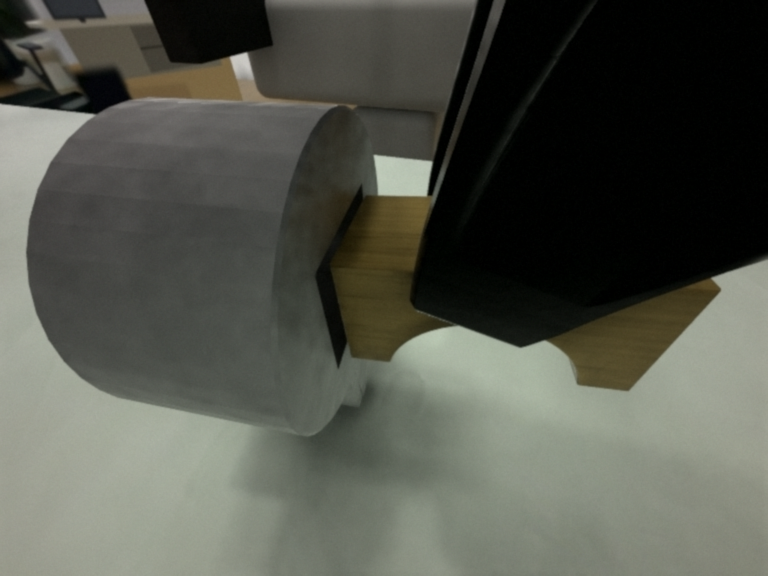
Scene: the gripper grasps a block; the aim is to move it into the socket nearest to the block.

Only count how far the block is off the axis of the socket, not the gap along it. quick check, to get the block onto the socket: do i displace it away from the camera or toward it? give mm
toward the camera, 2.8 mm
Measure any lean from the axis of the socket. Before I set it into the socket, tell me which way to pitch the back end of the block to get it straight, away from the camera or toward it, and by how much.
Away from the camera by 2°
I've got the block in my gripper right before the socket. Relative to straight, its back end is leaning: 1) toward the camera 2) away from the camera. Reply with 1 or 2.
1
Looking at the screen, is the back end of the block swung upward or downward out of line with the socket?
upward
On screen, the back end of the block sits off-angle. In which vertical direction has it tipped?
Up
